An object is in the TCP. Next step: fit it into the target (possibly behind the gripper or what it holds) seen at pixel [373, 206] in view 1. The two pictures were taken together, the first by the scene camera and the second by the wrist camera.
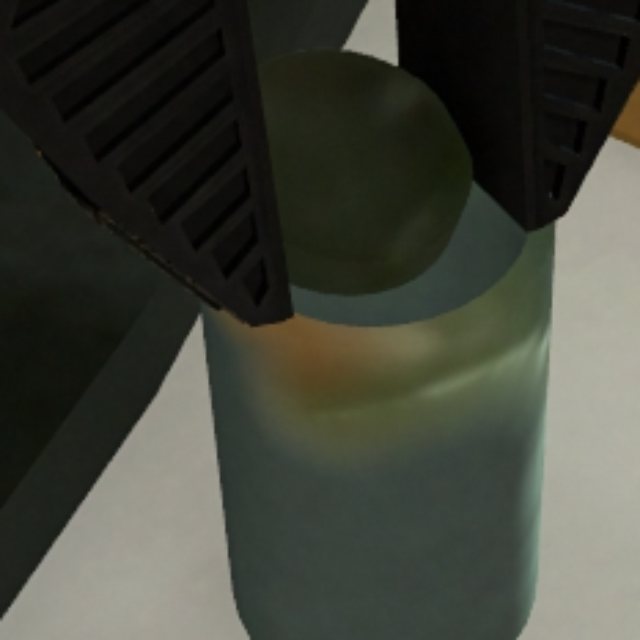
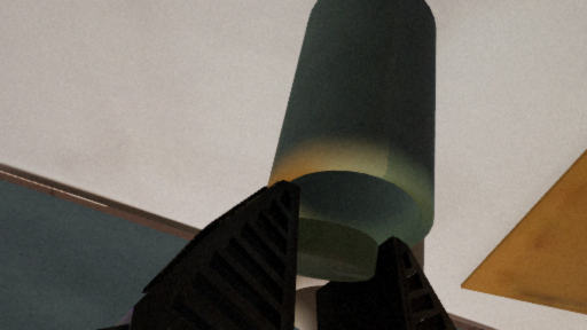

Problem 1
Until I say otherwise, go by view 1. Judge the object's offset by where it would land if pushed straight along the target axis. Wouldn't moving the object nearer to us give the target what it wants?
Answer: No
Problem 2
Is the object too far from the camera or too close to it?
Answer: Too close to the camera, by 4.1 mm.
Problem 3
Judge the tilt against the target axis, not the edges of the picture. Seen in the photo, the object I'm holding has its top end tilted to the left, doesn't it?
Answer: No
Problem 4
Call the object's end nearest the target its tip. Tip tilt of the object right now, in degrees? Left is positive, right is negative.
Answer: +13.8°
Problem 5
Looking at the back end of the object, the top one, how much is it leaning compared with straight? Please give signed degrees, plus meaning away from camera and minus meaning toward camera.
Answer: -8.8°
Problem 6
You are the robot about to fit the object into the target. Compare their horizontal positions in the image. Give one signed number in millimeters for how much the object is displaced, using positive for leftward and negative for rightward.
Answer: +4.2 mm
